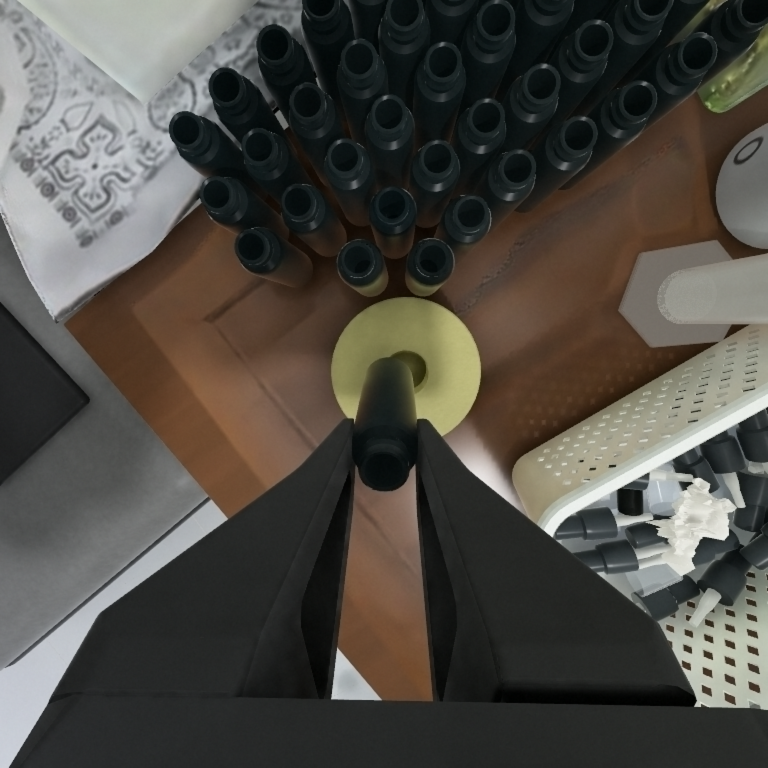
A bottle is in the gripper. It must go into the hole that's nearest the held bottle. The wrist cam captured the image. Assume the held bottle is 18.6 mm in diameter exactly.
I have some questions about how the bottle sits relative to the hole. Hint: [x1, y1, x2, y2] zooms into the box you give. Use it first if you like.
[310, 320, 470, 480]
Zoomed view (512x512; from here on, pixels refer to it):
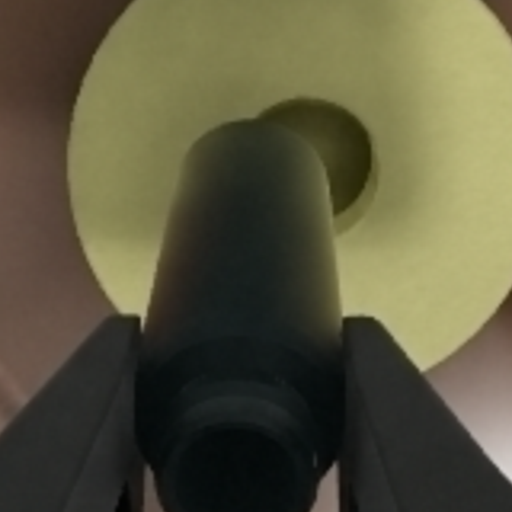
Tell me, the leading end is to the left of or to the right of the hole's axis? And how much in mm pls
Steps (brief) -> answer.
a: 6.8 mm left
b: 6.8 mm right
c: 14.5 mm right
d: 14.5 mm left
Leading end at (251, 190), hole at (305, 171)
Gap along the axis ≈ 28.6 mm
Pushed straight in, it lands at (257, 162)
Its miss has a component of 47.6 px to the left
Scale that way ≈ 6.98 px/mm
Offset = 47.6 / 6.98 = 6.8 mm
=> a
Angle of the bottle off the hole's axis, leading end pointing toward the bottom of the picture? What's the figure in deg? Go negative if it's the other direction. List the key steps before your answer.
Leading end at (251, 190)
50 mm back along its center line: (240, 395)
If it were straight, that would be at (233, 273)
The difference has a component of 125.8 px toward the bottom of the picture
At about 11.48 px/mm, that's 125.8 / 11.48 = 11.0 mm
Its back end leans asin(11.0 / 50) = 13° that way, so its leading end points toward the top of the picture
=> -13
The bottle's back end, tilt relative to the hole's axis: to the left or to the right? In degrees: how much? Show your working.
Leading end at (251, 190)
50 mm back along its center line: (240, 395)
If it were straight, that would be at (233, 273)
The difference has a component of 7.2 px to the right
At about 11.78 px/mm, that's 7.2 / 11.78 = 0.6 mm
Its back end leans asin(0.6 / 50) = 1° that way, so its leading end points to the left
=> 1 degree right
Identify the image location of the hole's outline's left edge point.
(231, 170)
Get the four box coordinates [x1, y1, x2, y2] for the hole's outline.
[231, 97, 379, 243]
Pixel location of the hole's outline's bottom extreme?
(304, 243)
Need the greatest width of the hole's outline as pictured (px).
148
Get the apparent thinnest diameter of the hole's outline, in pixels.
146
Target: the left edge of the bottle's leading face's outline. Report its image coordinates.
(174, 190)
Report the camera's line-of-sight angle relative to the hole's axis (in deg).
7
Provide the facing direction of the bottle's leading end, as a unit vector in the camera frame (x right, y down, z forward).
[0.03, -0.36, 0.93]
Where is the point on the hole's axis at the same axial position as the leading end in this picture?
(307, 200)
